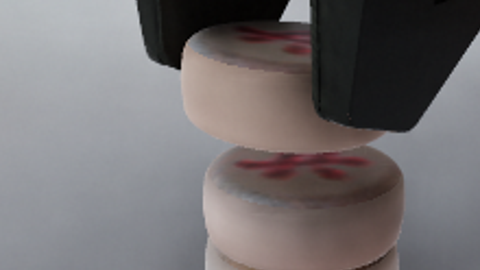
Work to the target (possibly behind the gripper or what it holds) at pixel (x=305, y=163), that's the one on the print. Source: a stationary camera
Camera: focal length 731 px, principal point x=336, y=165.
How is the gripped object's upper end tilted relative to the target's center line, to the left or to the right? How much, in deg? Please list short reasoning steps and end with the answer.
Leading end at x=290, y=119
10 mm back along its center line: x=294, y=40
If it were straight, that would be at x=290, y=40
The difference has a component of 3.8 px to the right
At about 8.33 px/mm, that's 3.8 / 8.33 = 0.5 mm
Its upper end leans asin(0.5 / 10) = 3° that way, so its leading end points to the left
So: right, 3°
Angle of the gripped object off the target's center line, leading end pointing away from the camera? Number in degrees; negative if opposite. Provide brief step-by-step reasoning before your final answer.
Leading end at x=290, y=119
10 mm back along its center line: x=294, y=40
If it were straight, that would be at x=290, y=40
The difference has a component of 0.2 px nearer to the camera
At about 1.8 px/mm, that's 0.2 / 1.8 = 0.1 mm
Its upper end leans asin(0.1 / 10) = 1° that way, so its leading end points further from the camera
So: 1
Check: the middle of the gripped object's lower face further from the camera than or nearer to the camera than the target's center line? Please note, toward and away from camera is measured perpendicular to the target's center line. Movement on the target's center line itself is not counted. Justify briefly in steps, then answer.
Leading end at x=290, y=119, target at x=305, y=163
Gap along the axis ≈ 6.7 mm
Pushed straight on, it lands at x=290, y=168
Its miss has a component of 5.0 px nearer to the camera
Scale that way ≈ 2.89 px/mm
Offset = 5.0 / 2.89 = 1.7 mm
So: nearer
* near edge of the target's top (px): x=306, y=205
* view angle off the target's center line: 68°
